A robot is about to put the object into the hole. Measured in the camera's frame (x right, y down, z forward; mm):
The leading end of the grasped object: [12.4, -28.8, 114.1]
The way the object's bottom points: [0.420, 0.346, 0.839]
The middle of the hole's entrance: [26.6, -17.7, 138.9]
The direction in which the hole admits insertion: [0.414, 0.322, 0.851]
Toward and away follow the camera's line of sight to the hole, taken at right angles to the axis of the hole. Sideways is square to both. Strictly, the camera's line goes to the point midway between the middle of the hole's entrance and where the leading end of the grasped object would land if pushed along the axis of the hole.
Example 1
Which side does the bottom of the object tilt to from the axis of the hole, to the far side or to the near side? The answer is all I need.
near side

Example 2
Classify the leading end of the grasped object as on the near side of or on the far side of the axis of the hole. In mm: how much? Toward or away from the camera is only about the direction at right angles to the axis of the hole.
2.1 mm to the far side

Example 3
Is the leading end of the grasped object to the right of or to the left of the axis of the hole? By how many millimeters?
0.9 mm left
